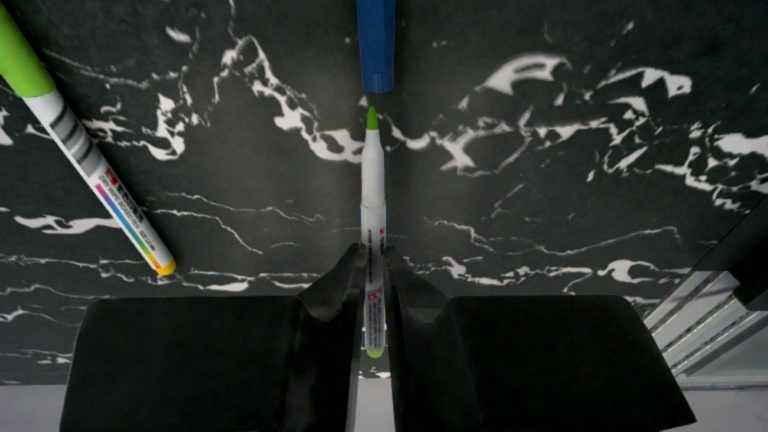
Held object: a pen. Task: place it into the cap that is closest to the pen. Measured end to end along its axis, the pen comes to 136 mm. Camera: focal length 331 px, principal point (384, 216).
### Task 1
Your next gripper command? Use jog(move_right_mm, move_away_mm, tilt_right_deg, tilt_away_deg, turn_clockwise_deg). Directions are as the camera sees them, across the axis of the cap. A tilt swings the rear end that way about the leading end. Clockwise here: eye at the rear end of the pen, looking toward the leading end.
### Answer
jog(2.1, 13.5, 1, 8, 0)
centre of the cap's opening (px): (377, 86)
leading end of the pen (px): (372, 105)
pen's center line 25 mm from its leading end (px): (373, 174)
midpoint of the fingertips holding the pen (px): (373, 238)
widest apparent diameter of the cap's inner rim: 26 px
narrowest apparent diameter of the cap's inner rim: 10 px
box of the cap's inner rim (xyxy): [364, 81, 390, 92]
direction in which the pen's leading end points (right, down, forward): [0.01, -0.82, -0.58]
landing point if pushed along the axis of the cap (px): (372, 103)
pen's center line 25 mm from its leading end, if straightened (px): (374, 169)
